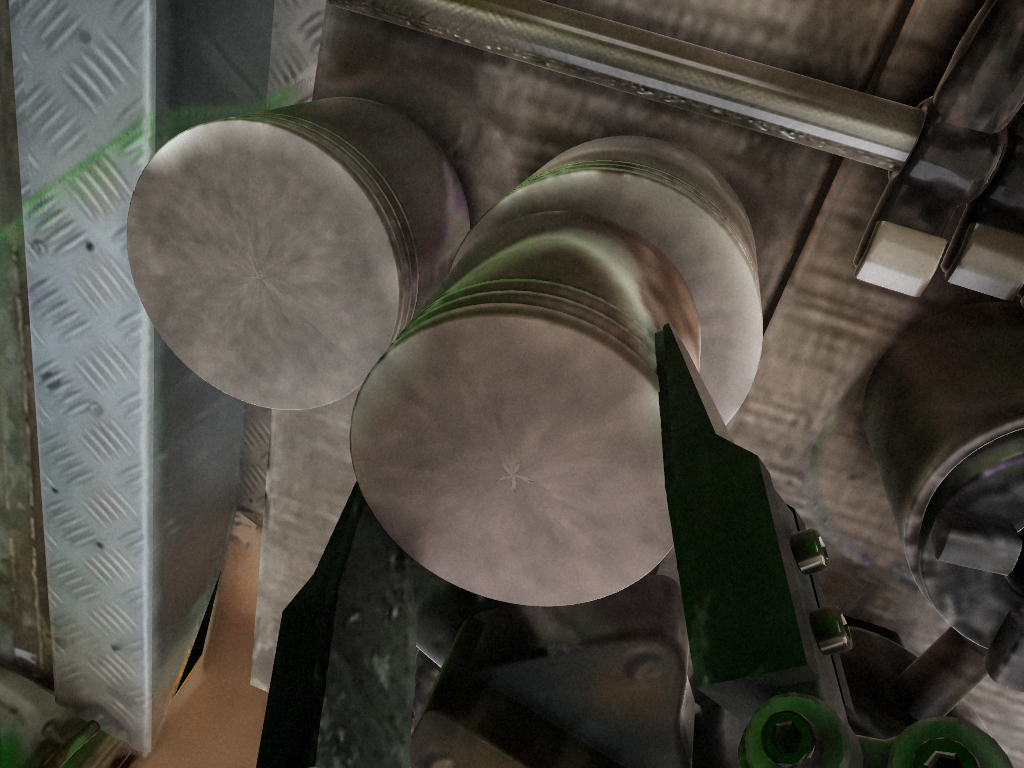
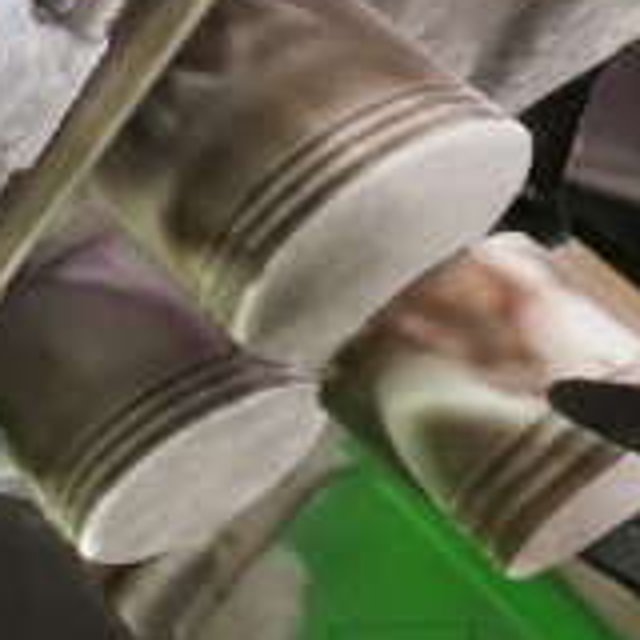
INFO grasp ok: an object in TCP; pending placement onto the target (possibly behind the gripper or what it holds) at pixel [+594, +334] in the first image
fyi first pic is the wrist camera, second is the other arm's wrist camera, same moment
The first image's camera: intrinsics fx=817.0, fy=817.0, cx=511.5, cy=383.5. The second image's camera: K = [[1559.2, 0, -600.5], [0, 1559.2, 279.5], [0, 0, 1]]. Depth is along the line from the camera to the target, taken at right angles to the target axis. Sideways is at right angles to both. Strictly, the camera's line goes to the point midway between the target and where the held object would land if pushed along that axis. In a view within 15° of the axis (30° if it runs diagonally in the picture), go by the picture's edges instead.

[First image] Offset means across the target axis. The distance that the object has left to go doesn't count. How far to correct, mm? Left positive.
-5 mm
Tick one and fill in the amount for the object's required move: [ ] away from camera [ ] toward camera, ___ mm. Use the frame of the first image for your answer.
Away from camera, 5 mm
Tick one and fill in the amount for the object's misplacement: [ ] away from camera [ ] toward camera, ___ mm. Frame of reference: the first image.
Toward camera, 5 mm
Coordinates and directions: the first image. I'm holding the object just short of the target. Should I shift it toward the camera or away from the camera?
I should shift it away from the camera.
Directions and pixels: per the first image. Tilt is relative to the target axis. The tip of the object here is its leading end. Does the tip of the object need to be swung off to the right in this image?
Yes.
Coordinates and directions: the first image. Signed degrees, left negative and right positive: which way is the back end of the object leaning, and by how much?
+3°
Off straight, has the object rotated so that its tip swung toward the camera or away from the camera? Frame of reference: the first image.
Toward the camera
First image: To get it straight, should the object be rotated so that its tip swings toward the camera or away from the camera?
Away from the camera
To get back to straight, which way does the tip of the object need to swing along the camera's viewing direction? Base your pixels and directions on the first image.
Away from the camera
